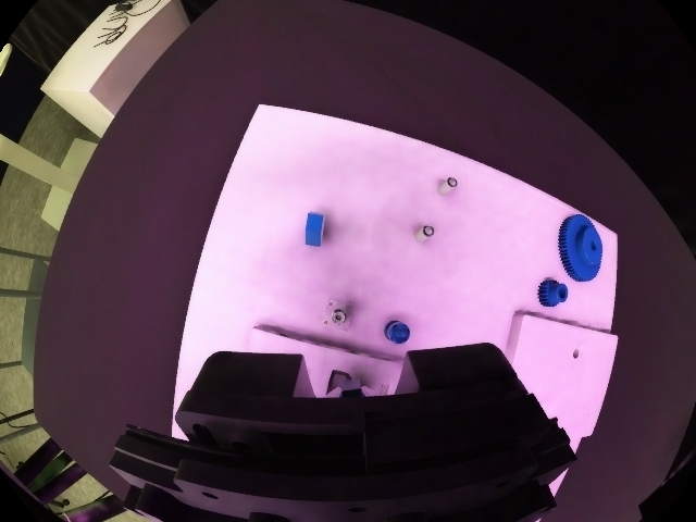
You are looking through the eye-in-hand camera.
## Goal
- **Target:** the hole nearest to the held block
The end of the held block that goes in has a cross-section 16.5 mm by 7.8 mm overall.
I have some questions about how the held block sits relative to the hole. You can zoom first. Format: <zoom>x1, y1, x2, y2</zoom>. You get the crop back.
<zoom>300, 330, 410, 440</zoom>
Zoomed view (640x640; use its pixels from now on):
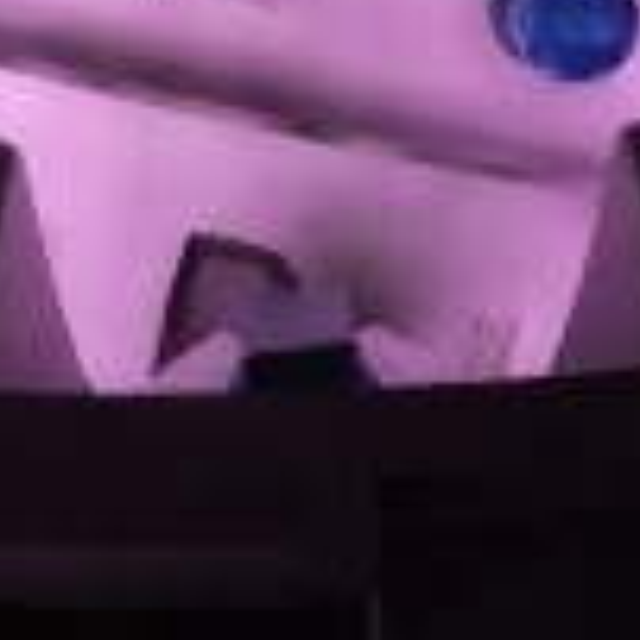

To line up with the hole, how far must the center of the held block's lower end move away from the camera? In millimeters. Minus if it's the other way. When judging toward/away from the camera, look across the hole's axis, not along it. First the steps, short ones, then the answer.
Leading end at [300, 357], hole at [228, 339]
Gap along the axis ≈ 1.5 mm
Pushed straight in, it lands at [298, 353]
Its miss has a component of 26.9 px away from the camera
Scale that way ≈ 8.35 px/mm
Offset = 26.9 / 8.35 = 3.2 mm
Final answer: -3.2

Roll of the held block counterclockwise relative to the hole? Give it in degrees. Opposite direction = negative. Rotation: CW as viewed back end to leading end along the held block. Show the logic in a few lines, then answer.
Across its leading end, its midline runs from [264, 362] to [336, 352]
Matched to the hole, that would run from [264, 350] to [335, 365]
So it's rolled about 22° counterclockwise
Final answer: +22

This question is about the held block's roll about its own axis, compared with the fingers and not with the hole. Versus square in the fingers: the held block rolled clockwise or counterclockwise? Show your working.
Across its leading end, its midline runs from [264, 362] to [336, 352]
Square in the fingers, that would run from [263, 358] to [336, 356]
So it's rolled about 7° counterclockwise
Final answer: counterclockwise

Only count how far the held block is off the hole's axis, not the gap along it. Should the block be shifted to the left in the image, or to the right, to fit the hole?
It should be shifted to the left.

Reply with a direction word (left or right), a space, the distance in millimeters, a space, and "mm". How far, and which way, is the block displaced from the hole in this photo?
right 7.2 mm

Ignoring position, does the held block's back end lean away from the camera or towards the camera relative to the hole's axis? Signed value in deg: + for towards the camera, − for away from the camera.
+1

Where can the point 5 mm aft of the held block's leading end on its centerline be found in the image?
[301, 373]

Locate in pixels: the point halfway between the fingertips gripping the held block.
[293, 362]

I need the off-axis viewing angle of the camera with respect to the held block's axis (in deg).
20°
